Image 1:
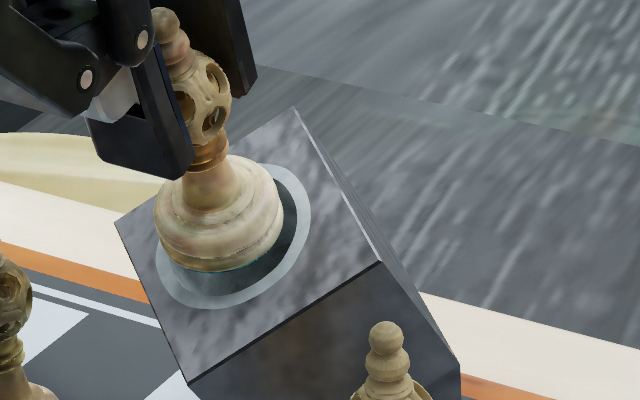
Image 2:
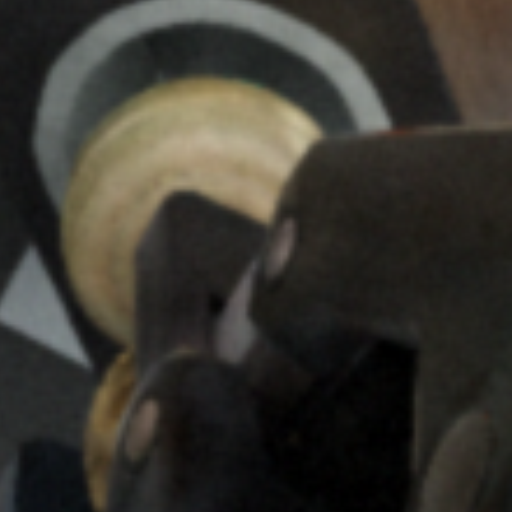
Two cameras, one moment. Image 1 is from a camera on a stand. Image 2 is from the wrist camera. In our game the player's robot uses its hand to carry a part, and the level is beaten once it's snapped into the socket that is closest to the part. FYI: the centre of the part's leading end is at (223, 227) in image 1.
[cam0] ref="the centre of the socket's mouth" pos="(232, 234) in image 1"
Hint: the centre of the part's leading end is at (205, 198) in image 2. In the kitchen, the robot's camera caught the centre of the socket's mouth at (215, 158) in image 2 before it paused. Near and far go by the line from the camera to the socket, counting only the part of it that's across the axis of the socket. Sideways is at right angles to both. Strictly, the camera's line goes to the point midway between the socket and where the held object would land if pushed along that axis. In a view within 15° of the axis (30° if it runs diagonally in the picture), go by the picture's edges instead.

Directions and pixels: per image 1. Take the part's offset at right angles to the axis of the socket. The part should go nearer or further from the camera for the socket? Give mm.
Further, 1.4 mm.
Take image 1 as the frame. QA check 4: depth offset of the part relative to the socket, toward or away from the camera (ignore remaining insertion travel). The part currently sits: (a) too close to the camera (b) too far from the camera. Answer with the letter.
a
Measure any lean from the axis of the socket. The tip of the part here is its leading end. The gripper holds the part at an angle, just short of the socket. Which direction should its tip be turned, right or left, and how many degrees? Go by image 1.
Right, 15 degrees
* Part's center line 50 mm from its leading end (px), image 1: (176, 75)
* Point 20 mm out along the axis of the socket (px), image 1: (193, 188)
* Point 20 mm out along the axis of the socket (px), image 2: (167, 266)
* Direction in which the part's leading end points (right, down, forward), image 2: [-0.08, -0.28, 0.96]
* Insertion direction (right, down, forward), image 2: [0.18, -0.37, 0.91]
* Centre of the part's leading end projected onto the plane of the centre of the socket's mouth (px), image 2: (217, 171)
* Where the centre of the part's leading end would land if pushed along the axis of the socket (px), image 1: (233, 239)
